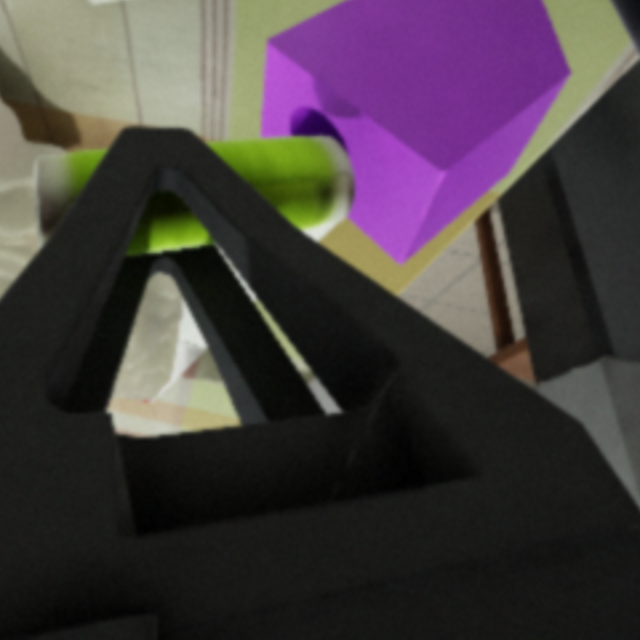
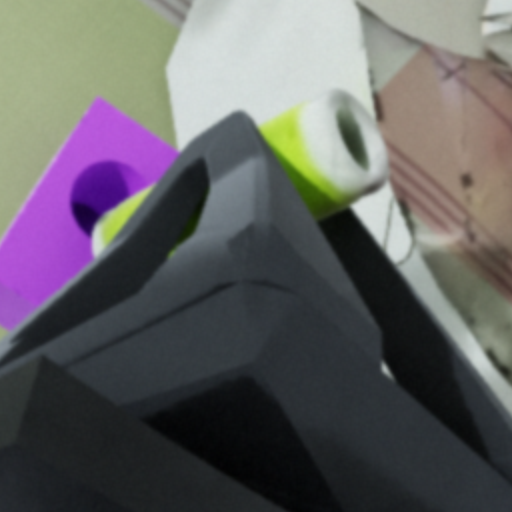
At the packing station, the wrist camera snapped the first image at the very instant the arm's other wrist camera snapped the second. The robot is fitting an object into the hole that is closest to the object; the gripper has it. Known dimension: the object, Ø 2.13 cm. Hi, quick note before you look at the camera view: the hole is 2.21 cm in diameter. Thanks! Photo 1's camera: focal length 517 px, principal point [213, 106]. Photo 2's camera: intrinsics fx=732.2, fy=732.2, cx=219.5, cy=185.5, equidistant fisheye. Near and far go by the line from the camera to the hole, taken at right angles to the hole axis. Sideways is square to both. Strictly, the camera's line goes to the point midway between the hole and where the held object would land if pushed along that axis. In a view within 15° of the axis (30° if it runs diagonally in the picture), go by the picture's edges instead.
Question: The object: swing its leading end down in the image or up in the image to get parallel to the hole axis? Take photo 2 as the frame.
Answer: up
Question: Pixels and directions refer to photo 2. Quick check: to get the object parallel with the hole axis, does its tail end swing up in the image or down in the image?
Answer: down
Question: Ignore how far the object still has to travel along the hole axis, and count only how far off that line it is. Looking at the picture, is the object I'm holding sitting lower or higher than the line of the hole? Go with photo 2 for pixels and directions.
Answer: lower
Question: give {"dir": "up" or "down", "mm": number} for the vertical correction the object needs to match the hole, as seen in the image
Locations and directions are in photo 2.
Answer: {"dir": "up", "mm": 15.2}
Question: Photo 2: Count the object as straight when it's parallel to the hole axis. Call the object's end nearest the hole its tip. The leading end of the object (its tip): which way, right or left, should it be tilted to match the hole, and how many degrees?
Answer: Right, 22°
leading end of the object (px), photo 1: [330, 179]
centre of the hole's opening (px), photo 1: [318, 143]
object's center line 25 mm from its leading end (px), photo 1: [232, 189]
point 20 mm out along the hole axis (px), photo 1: [260, 180]
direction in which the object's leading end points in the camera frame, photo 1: [0.93, -0.04, 0.37]
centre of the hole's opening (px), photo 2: [113, 202]
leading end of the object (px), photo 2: [124, 253]
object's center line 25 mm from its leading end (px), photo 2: [201, 215]
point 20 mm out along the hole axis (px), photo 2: [139, 179]
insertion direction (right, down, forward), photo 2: [-0.43, 0.29, 0.86]
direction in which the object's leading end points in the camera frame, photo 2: [-0.73, 0.37, 0.58]
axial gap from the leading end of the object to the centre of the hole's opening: 10.6 mm
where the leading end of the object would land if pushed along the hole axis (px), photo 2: [111, 262]
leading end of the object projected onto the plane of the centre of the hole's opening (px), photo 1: [361, 157]
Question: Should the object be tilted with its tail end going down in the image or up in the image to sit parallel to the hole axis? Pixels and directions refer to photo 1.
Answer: down
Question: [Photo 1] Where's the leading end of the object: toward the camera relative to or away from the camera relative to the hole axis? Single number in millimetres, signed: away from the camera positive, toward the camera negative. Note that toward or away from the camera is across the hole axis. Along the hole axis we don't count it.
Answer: -12.3
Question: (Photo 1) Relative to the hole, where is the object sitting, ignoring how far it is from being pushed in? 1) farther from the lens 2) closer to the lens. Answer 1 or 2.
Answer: 2
